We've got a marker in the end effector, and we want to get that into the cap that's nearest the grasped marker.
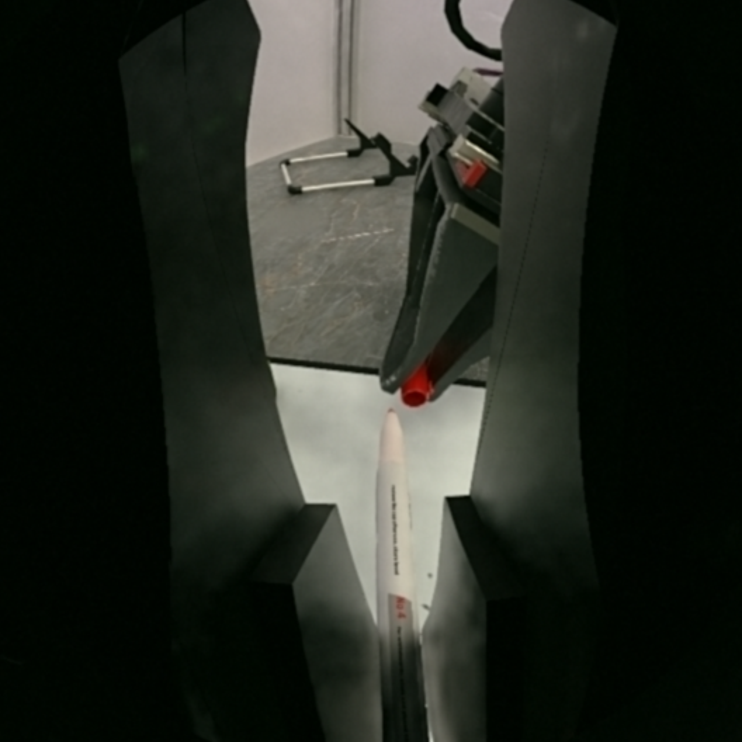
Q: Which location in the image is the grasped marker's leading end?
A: (391, 409)
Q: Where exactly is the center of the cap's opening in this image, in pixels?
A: (414, 398)
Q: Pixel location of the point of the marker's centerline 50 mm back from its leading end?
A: (393, 516)
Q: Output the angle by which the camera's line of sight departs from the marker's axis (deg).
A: 37°
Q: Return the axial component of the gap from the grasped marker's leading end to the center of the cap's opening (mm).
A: 7.3 mm
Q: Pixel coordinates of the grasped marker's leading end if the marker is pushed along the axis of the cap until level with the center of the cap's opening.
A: (390, 395)
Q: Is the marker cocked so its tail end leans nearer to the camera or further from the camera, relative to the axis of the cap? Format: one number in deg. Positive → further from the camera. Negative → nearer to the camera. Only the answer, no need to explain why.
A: -11
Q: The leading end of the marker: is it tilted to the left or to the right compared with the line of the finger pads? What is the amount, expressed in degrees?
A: Right, 1°
